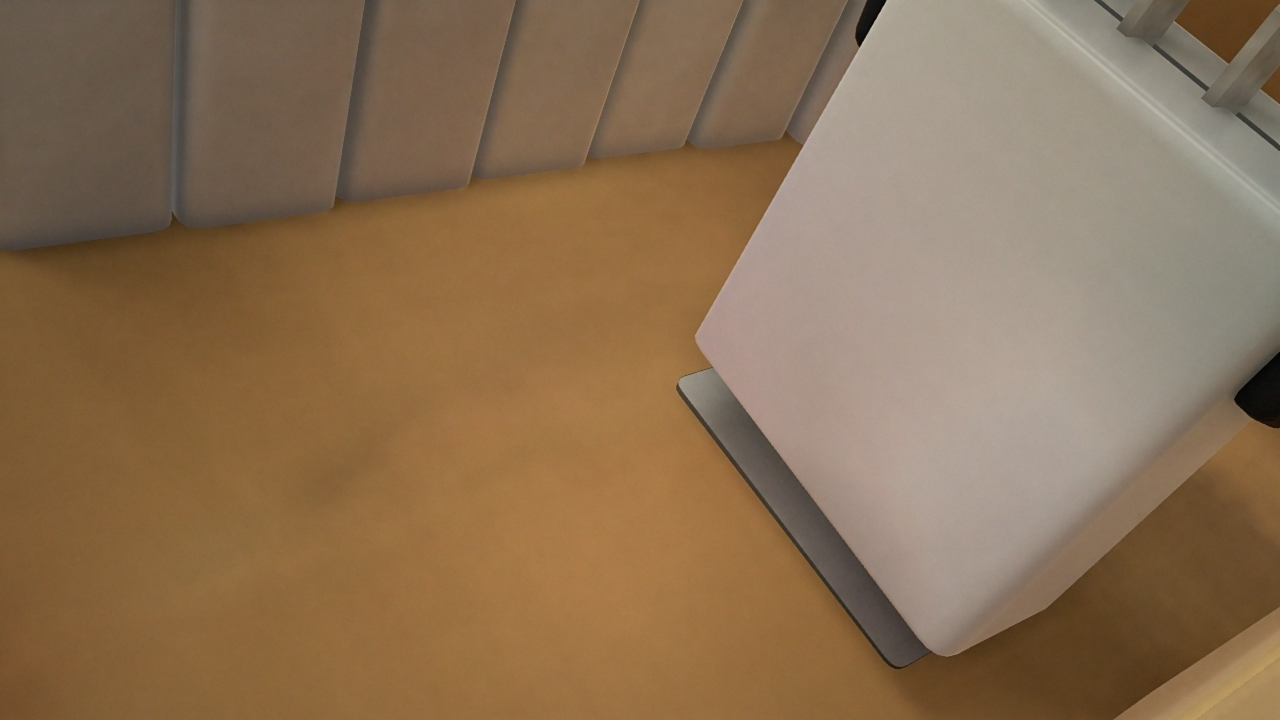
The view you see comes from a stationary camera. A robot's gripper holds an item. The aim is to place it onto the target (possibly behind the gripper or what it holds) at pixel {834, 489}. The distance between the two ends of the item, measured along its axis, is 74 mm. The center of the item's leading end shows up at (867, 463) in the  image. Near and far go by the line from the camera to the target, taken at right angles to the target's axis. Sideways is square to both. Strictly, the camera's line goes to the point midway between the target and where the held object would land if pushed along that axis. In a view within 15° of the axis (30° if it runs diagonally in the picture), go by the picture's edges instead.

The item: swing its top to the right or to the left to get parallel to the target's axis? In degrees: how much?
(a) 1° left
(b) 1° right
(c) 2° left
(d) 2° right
c

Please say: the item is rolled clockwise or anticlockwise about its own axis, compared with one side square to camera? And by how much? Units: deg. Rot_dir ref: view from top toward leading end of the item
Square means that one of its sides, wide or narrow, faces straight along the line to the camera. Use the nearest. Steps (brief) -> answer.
Across its leading end, its midline runs from (752, 320) to (1001, 631)
Square to the camera, that would run from (708, 340) to (1037, 595)
So it's rolled about 22° clockwise
Answer: clockwise, 22°

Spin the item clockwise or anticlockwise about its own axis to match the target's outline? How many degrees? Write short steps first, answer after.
Across its leading end, its midline runs from (752, 320) to (1001, 631)
Matched to the target, that would run from (749, 321) to (1004, 630)
So it's rolled about 1° clockwise
Answer: anticlockwise, 1°

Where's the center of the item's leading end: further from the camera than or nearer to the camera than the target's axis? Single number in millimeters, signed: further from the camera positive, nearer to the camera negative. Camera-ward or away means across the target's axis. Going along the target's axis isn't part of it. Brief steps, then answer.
Leading end at (867, 463), target at (834, 489)
Gap along the axis ≈ 11.0 mm
Pushed straight on, it lands at (832, 510)
Its miss has a component of 18.3 px nearer to the camera
Scale that way ≈ 5.04 px/mm
Offset = 18.3 / 5.04 = 3.6 mm
Answer: -3.6
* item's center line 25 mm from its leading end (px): (971, 331)
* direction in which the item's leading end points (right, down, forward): [-0.37, 0.68, 0.64]
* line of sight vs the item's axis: 52°
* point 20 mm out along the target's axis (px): (898, 398)
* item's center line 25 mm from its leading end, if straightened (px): (959, 334)
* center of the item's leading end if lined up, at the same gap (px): (868, 441)
